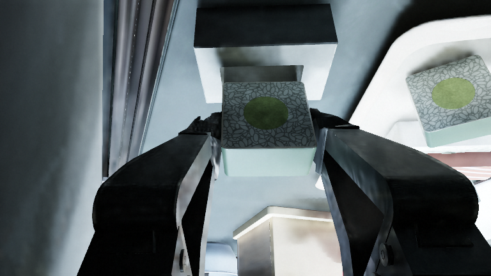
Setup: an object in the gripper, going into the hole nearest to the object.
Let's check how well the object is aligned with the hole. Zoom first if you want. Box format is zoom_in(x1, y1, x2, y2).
zoom_in(180, 20, 370, 210)
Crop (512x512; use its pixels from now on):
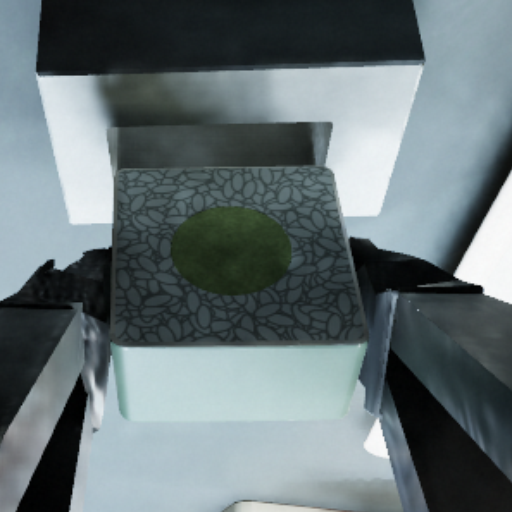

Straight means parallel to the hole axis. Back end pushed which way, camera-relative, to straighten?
Away from the camera.

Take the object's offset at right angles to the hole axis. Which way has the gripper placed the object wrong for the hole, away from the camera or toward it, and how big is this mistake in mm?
Away from the camera, 2 mm.

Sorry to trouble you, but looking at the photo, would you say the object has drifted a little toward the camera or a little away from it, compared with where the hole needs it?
away

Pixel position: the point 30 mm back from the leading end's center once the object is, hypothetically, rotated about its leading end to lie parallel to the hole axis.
(229, 359)

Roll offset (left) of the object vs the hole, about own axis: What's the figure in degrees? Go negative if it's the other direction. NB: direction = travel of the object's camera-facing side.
-0.7

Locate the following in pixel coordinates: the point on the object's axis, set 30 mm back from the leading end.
(229, 346)

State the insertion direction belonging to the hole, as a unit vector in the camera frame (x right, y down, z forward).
[-0.02, -0.87, 0.49]

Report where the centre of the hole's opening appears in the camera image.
(218, 166)

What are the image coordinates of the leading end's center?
(221, 206)

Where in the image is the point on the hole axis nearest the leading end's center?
(220, 201)

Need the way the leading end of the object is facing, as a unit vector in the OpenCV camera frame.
[-0.01, -0.80, 0.60]

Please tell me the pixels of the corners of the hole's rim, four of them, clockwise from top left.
(105, 127), (334, 120), (318, 201), (116, 207)

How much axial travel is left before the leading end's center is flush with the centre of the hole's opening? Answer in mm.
8 mm

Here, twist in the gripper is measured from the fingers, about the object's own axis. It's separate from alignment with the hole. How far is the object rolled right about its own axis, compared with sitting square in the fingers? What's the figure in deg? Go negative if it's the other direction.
-0.2

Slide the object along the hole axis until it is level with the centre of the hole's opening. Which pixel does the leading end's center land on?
(220, 172)

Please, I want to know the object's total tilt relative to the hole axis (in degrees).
7.4°
